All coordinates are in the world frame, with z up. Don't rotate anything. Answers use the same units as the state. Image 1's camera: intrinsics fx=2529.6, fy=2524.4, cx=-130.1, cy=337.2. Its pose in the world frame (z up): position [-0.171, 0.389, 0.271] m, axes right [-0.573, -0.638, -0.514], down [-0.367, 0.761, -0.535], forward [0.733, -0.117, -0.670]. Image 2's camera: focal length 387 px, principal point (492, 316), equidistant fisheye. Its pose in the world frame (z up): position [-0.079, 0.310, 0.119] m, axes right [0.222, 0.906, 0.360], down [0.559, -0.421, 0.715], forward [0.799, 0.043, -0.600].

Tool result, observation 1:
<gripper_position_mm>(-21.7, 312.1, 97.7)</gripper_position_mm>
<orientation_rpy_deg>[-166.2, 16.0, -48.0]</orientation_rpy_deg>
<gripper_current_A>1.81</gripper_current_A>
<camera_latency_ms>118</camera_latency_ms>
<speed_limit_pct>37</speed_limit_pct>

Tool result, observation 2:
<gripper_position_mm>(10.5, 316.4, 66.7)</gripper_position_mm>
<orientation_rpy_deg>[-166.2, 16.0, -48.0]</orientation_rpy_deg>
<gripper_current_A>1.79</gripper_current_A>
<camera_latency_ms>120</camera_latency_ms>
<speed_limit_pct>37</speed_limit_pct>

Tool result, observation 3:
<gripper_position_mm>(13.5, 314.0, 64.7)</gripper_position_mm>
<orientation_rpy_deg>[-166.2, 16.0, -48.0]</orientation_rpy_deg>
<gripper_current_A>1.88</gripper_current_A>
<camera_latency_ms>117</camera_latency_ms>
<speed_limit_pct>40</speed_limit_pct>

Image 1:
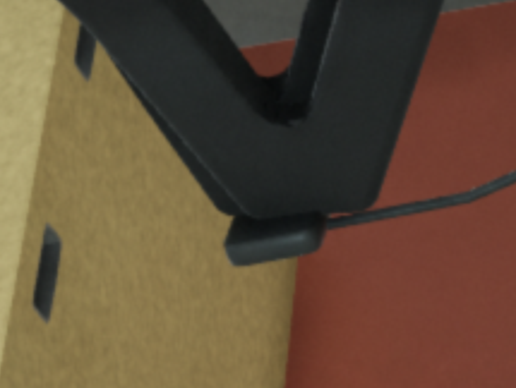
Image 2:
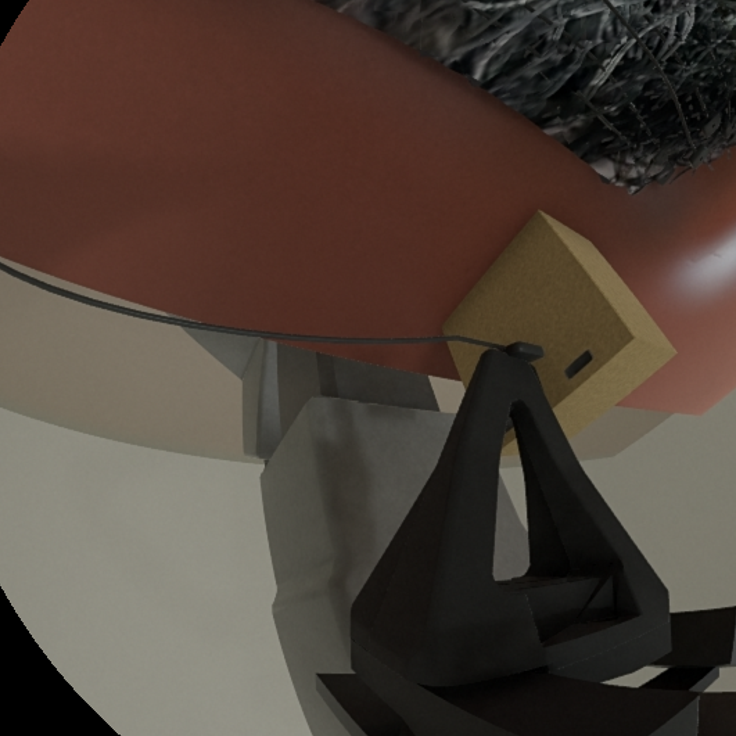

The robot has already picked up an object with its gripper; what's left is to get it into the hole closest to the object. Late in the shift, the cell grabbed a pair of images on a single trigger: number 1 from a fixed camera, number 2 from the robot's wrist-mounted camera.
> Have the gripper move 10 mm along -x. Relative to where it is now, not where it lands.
(-10.0, 0.0, 0.0)
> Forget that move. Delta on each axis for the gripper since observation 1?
(35.2, 1.9, -33.0)
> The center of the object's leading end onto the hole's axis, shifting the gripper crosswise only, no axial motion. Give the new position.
(13.4, 314.2, 64.6)
